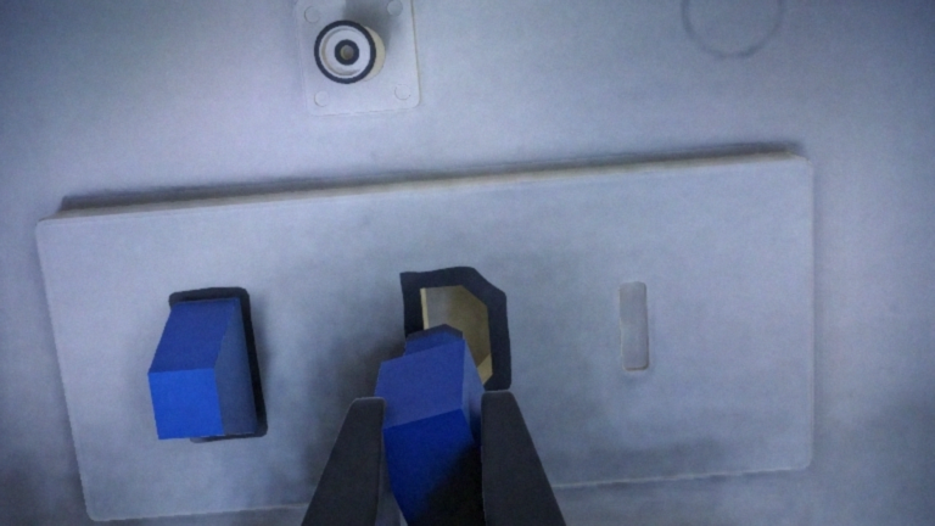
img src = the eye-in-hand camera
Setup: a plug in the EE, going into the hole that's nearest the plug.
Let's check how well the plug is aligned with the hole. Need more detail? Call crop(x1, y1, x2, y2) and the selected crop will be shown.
crop(300, 166, 660, 526)
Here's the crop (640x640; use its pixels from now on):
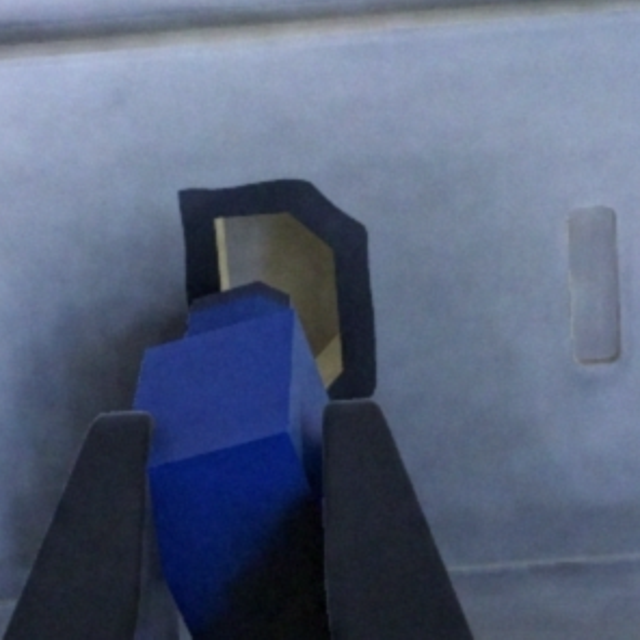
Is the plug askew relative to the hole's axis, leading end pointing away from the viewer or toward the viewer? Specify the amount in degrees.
12 deg toward
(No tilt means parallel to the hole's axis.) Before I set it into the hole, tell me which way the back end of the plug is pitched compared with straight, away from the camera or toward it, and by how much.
Away from the camera by 12°
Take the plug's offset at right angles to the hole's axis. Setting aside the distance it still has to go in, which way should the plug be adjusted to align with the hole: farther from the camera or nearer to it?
Nearer
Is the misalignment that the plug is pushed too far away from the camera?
Yes
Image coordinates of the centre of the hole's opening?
(277, 319)
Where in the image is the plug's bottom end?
(269, 370)
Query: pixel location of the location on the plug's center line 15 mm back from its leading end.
(261, 476)
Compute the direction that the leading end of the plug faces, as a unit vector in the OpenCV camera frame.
[0.02, -0.42, 0.91]
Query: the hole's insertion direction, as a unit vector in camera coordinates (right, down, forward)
[0.00, -0.21, 0.98]
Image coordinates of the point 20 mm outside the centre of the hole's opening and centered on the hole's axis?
(274, 401)
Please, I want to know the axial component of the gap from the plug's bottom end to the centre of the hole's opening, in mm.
5
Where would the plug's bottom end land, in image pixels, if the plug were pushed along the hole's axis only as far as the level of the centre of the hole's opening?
(270, 350)
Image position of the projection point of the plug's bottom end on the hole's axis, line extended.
(277, 338)
